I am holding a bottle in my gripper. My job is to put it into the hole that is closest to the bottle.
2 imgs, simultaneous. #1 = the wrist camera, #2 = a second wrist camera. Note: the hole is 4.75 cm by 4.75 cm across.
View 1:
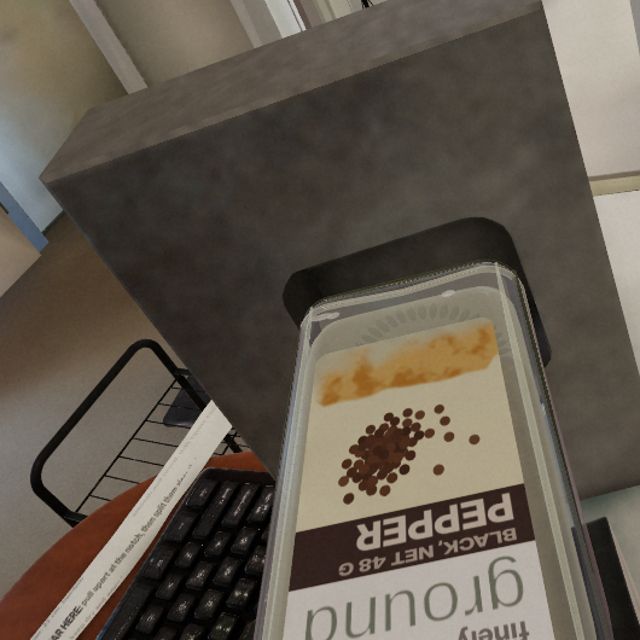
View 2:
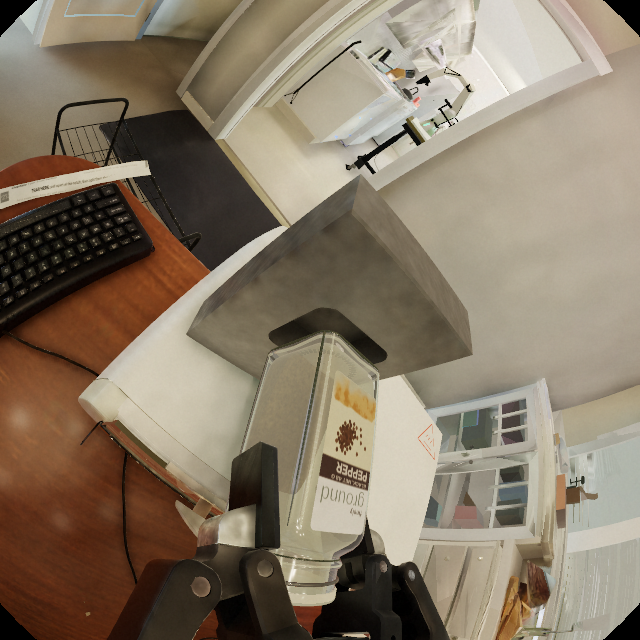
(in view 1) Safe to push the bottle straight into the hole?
Not yet. Tilt the bottle's back end 3° farther from the camera, pivoting on its leading end. Turn it 5° counterclockwise, as seen from its back end. Then push it straight in.
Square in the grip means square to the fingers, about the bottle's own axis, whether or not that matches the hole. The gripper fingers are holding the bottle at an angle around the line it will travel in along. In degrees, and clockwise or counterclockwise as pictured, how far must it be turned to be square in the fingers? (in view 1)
7 degrees, counterclockwise
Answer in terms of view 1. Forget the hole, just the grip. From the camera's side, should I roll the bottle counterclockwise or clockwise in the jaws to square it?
counterclockwise
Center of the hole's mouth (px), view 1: (423, 328)
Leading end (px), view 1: (429, 355)
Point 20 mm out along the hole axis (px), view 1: (429, 403)
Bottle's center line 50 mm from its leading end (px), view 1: (448, 599)
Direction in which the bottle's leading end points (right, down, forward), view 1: [-0.06, -0.51, 0.86]
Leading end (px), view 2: (324, 361)
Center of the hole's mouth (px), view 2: (326, 347)
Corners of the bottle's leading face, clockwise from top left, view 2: (264, 349), (332, 323), (384, 371), (318, 387)
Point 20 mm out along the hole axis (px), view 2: (318, 383)
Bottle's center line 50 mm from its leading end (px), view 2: (305, 463)
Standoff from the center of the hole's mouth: 7.6 mm
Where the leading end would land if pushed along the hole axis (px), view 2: (327, 348)
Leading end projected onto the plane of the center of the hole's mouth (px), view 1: (427, 328)
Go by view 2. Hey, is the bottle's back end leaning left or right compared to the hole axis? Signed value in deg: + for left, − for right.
-2
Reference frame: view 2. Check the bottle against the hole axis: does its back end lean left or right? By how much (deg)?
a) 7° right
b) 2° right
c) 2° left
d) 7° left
b
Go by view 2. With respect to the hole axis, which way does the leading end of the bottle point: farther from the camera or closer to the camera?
Farther
